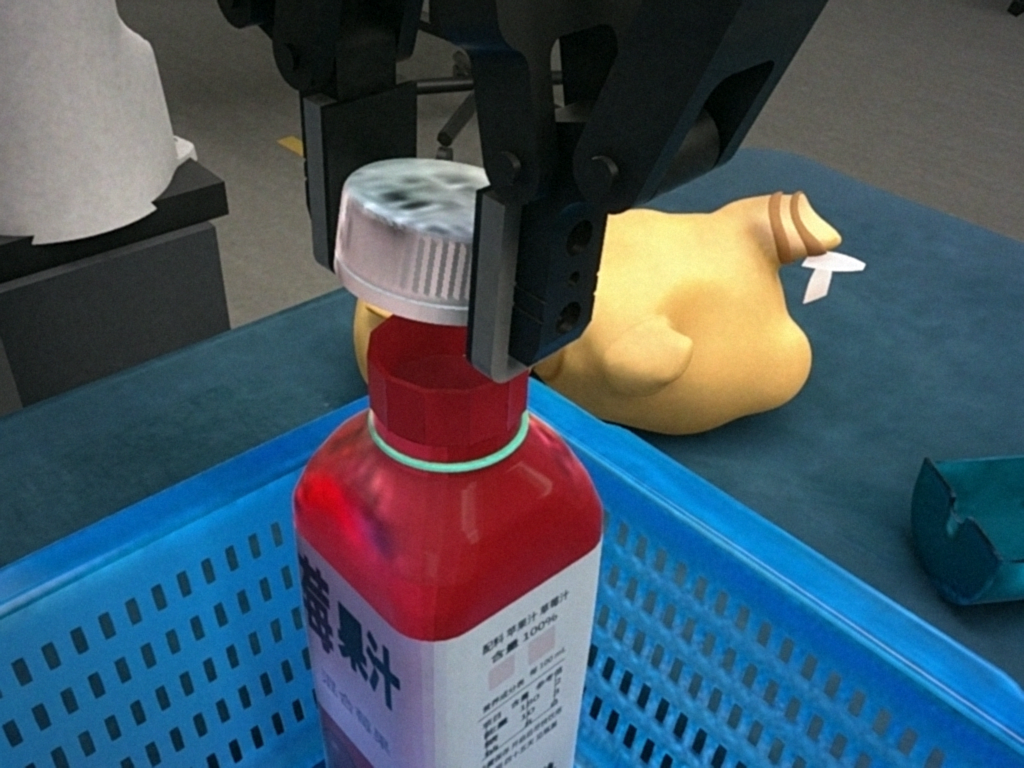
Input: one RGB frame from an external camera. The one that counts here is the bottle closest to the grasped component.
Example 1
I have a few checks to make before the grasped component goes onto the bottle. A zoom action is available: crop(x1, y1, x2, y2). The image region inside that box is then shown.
crop(280, 100, 660, 480)
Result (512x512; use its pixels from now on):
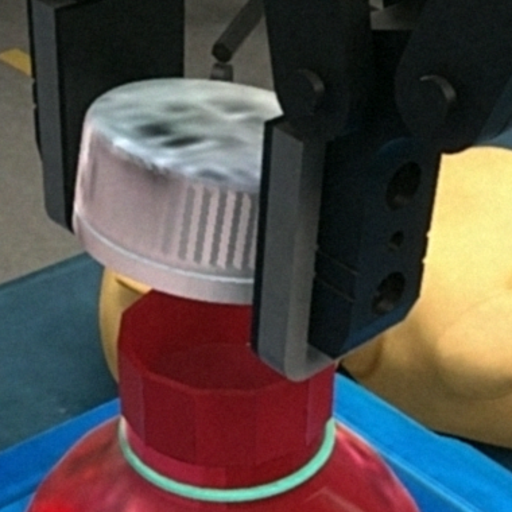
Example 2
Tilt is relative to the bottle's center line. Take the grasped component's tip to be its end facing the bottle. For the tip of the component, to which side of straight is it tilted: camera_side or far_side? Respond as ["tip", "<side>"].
["tip", "camera_side"]
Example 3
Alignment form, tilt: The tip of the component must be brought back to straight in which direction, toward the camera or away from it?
The tip must be brought back 5° away from the camera.
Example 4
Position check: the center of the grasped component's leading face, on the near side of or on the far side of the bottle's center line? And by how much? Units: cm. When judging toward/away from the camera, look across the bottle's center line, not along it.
near side, 0.3 cm
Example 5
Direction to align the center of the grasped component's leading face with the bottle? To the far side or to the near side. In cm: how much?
far side, 0.3 cm
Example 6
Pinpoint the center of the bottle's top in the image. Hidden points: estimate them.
(227, 330)
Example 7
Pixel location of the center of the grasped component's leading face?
(212, 235)
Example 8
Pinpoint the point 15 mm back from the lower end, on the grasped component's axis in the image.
(227, 138)
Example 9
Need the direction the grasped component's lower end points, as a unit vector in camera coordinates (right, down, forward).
[-0.17, 0.84, 0.51]
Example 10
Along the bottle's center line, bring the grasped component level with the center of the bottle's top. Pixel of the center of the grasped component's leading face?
(213, 340)
